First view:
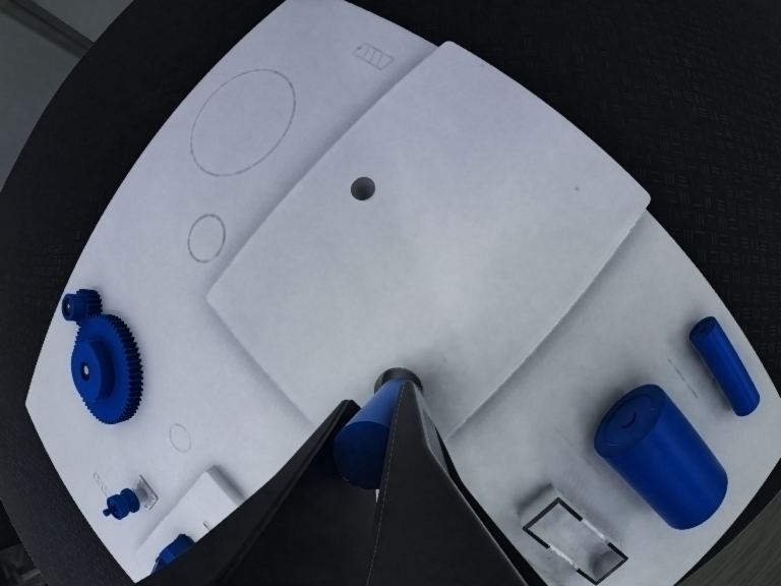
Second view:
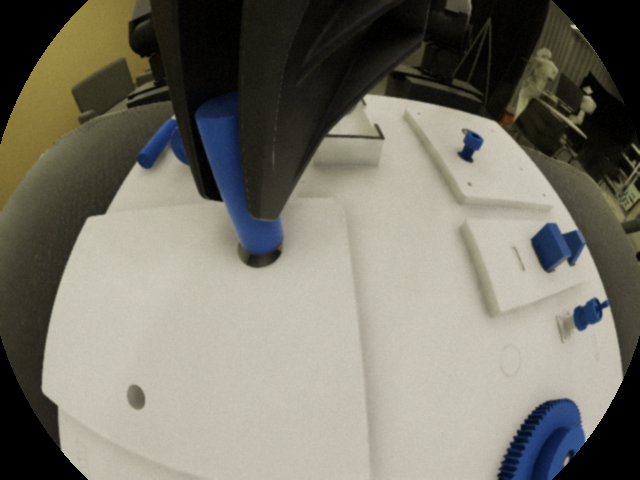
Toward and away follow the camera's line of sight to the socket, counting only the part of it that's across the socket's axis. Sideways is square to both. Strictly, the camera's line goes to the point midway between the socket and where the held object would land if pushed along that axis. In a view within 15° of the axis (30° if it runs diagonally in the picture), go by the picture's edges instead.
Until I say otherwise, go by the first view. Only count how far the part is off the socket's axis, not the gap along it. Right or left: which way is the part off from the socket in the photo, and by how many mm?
Right, 1 mm

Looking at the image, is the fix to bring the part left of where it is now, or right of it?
The fix is to bring it left.

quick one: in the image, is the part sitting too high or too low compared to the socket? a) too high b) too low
b

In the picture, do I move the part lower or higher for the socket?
Move it higher in the picture.

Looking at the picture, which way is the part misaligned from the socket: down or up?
Down
